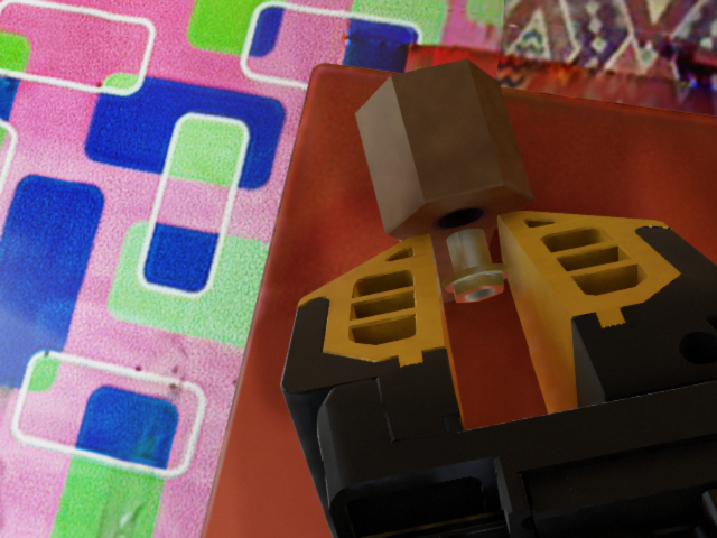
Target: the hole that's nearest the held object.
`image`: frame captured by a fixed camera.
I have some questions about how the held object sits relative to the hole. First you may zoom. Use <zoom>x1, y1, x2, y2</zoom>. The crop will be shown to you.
<zoom>390, 200, 520, 330</zoom>
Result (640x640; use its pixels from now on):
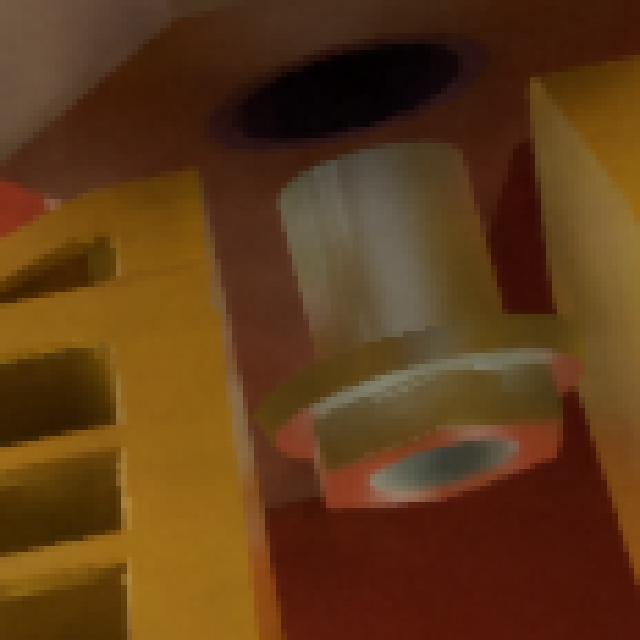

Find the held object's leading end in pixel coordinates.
[370, 178]

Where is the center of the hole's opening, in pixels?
[347, 92]

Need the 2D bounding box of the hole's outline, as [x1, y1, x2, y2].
[231, 42, 463, 141]

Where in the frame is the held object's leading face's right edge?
[462, 153]

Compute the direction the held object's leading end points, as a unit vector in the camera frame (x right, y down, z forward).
[-0.21, -0.93, 0.30]

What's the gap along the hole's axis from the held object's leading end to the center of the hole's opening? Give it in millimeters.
3.0 mm

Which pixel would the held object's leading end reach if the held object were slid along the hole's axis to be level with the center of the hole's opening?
[352, 112]

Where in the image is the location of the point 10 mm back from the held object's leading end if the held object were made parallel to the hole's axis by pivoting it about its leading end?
[431, 398]

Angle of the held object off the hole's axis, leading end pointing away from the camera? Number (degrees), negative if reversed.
0

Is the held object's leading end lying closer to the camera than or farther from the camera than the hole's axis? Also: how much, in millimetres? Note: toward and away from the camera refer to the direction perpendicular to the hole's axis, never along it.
farther, 2.7 mm

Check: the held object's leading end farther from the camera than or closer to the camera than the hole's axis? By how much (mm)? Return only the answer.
farther, 2.7 mm

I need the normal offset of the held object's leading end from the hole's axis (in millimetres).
2.7 mm
